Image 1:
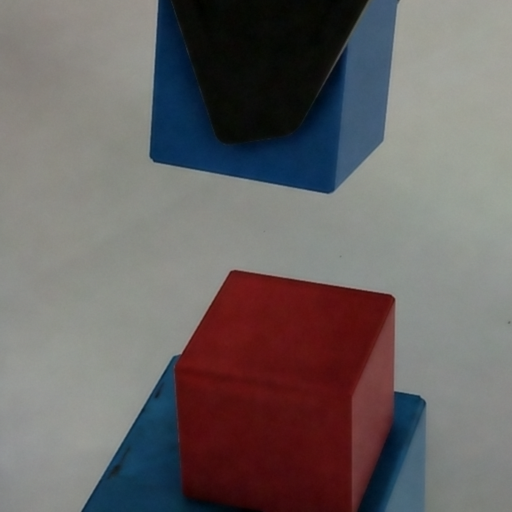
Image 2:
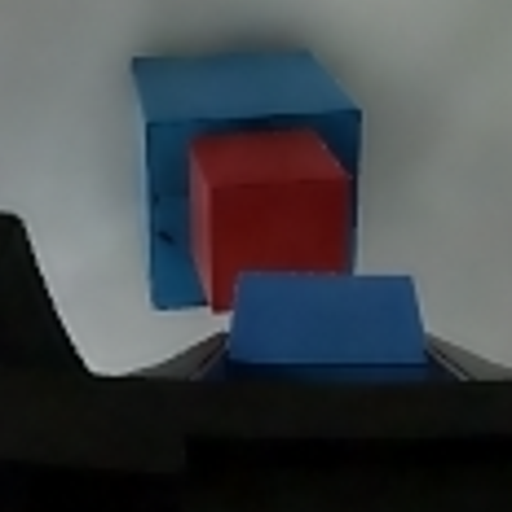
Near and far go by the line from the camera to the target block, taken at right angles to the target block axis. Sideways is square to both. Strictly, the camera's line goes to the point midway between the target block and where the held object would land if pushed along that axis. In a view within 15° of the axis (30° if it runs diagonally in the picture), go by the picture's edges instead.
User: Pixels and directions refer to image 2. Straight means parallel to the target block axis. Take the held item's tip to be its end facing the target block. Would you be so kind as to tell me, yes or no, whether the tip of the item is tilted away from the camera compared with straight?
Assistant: Yes

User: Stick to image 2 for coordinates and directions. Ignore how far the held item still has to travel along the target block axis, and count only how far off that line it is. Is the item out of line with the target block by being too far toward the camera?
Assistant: No

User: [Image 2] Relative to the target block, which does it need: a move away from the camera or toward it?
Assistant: toward

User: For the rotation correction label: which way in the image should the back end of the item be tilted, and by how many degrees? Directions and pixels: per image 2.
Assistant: Right, 13°

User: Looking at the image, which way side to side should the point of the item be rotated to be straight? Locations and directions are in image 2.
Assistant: Left

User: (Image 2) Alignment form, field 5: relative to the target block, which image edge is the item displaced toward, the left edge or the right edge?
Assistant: Left edge

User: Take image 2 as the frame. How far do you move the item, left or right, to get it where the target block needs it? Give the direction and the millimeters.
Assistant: 1 mm right
